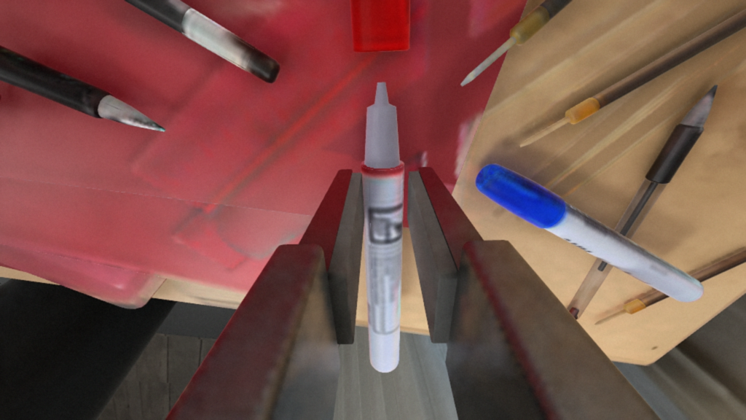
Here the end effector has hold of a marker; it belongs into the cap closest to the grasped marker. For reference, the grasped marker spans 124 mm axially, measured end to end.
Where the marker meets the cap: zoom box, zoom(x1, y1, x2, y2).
zoom(300, 30, 490, 220)
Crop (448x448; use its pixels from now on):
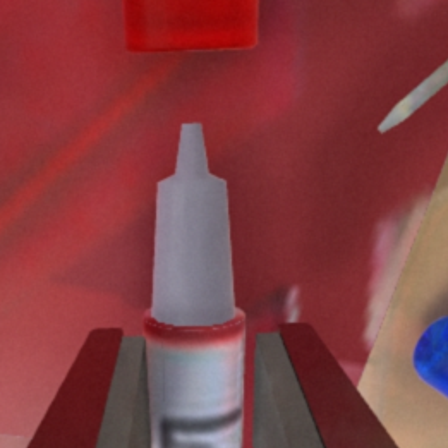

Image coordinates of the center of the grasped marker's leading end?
(191, 123)

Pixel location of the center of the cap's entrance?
(191, 51)

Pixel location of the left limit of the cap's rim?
(135, 53)

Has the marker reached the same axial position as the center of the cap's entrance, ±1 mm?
No

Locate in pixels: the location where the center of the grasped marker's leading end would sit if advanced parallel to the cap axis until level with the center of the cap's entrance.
(190, 51)

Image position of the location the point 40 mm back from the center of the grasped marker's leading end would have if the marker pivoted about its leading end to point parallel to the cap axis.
(196, 404)

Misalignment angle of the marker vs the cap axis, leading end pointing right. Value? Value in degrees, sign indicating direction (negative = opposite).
1

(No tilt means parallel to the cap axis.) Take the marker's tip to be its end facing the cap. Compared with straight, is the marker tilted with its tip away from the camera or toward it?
It's tilted with its tip away from the camera.

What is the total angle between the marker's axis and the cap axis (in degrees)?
5°
